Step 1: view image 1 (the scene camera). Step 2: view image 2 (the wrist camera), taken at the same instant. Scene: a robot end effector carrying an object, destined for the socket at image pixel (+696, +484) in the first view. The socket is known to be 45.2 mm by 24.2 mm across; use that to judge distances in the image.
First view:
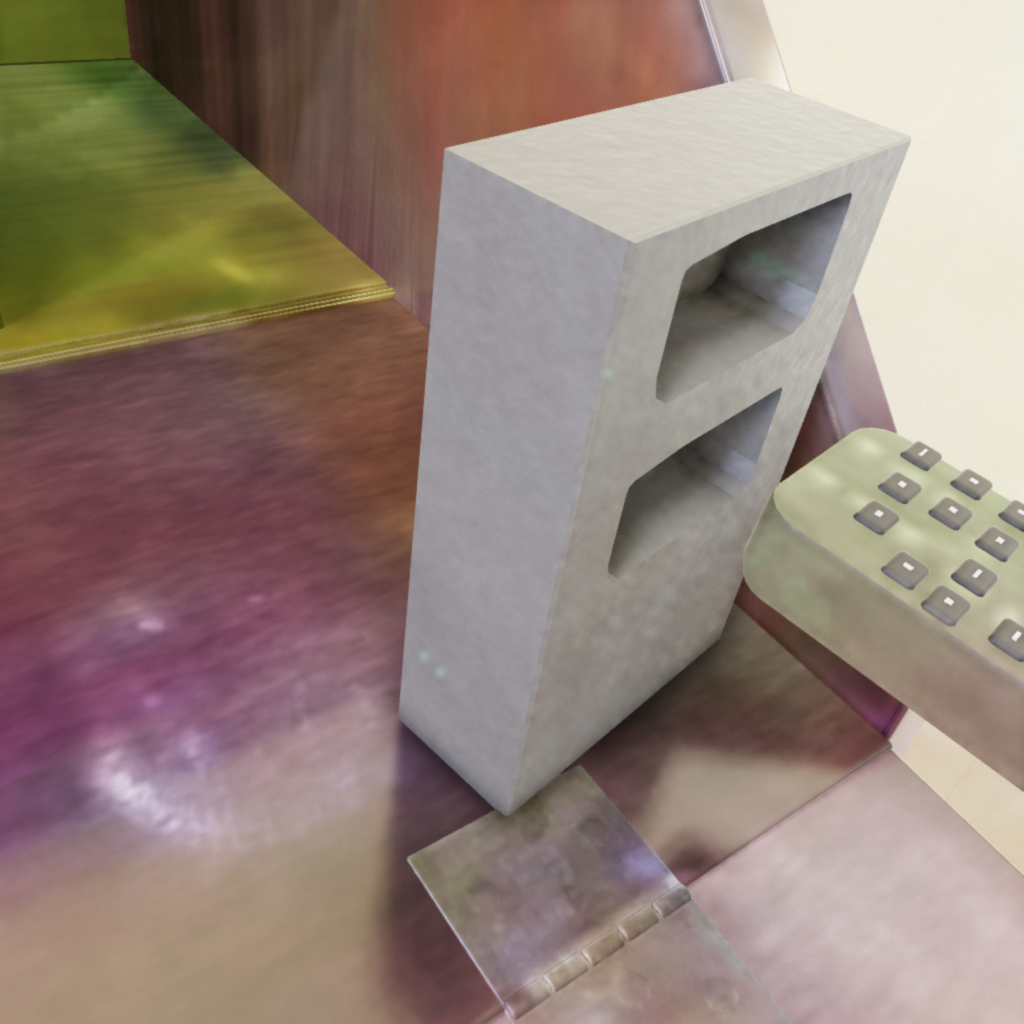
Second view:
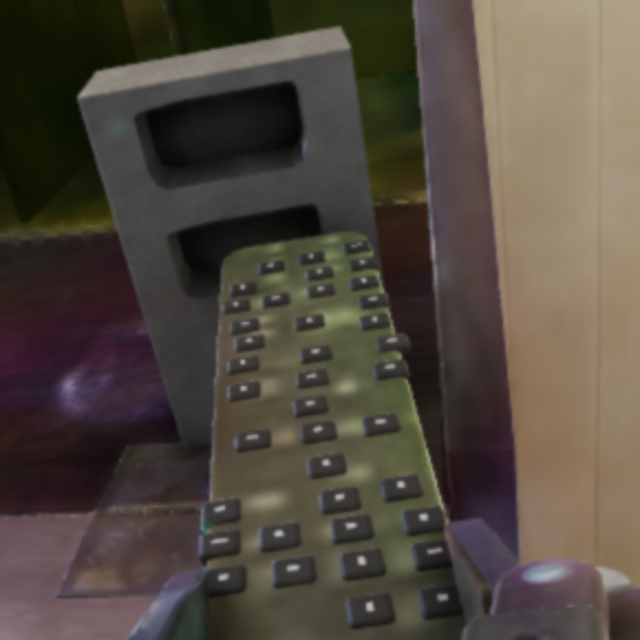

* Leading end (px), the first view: (798, 491)
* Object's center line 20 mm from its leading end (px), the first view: (897, 556)
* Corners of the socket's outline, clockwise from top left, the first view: (630, 478), (784, 384), (747, 488), (601, 590)
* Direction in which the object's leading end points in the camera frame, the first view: [-0.70, -0.56, 0.44]
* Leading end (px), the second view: (298, 265)
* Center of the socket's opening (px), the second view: (248, 253)
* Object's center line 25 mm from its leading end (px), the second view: (303, 311)
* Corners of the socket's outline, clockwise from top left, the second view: (164, 230), (316, 202), (329, 276), (184, 301)
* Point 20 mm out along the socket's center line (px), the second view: (248, 283)
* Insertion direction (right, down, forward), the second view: [-0.06, -0.47, 0.88]
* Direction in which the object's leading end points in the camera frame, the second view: [-0.07, -0.52, 0.85]
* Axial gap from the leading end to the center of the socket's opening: 12 mm
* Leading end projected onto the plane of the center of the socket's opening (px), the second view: (296, 247)
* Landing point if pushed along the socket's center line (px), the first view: (740, 457)
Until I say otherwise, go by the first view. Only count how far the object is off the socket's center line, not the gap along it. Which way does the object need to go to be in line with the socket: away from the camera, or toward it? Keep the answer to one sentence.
It needs to go toward the camera.
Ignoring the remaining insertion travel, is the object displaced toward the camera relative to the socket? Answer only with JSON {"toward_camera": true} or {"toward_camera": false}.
{"toward_camera": false}
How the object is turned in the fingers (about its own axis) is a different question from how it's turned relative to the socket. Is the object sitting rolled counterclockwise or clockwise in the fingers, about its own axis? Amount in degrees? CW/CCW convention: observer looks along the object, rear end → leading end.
Clockwise, 2°
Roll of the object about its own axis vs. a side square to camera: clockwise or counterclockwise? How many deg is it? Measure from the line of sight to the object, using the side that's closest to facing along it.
Counterclockwise, 36°
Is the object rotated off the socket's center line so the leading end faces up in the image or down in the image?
Up
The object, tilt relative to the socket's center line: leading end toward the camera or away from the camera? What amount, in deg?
Toward, 2°
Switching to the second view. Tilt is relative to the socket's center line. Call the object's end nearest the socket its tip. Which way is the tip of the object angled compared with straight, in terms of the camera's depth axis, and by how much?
Toward the camera, 3°
